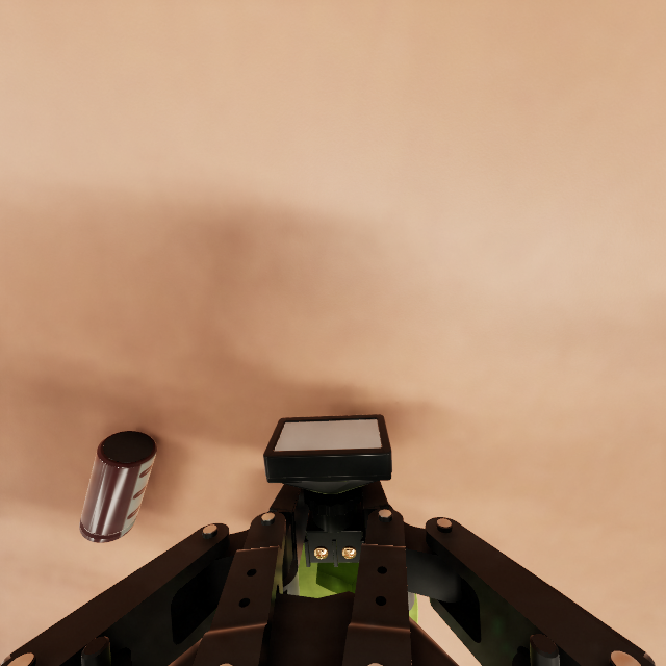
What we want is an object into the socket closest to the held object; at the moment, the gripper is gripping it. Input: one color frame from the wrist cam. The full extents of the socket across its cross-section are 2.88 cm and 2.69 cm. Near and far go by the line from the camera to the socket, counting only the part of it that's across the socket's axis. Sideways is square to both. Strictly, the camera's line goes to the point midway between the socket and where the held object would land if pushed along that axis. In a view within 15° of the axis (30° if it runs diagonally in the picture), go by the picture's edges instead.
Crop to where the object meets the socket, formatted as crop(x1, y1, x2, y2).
crop(190, 320, 500, 630)
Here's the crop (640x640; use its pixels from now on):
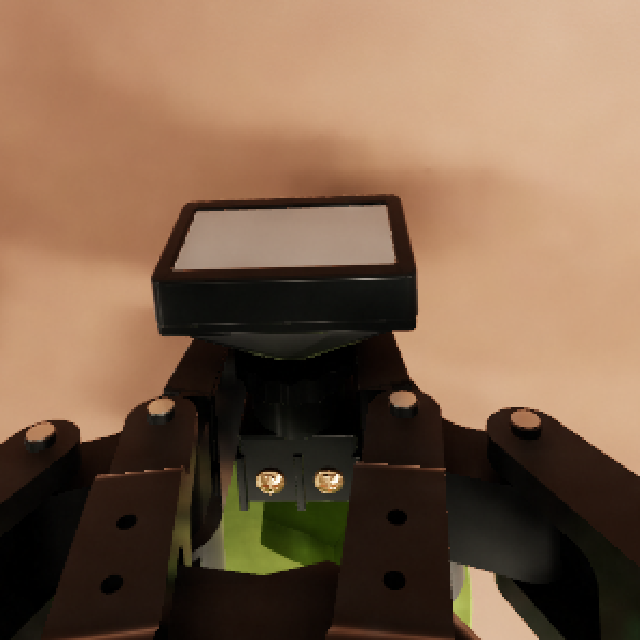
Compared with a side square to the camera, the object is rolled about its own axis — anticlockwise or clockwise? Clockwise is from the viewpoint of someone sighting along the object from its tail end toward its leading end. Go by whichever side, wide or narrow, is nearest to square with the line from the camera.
clockwise
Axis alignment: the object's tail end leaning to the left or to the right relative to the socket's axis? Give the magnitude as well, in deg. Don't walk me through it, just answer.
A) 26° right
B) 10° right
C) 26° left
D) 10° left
C
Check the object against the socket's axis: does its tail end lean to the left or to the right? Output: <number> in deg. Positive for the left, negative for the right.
26
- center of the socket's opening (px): (321, 510)
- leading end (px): (303, 465)
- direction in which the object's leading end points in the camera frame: [0.06, 0.98, 0.21]
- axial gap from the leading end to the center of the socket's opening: 9.5 mm
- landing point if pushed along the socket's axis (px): (287, 493)
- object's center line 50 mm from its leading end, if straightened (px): (398, 298)
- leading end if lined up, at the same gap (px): (338, 482)
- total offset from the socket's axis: 8.8 mm
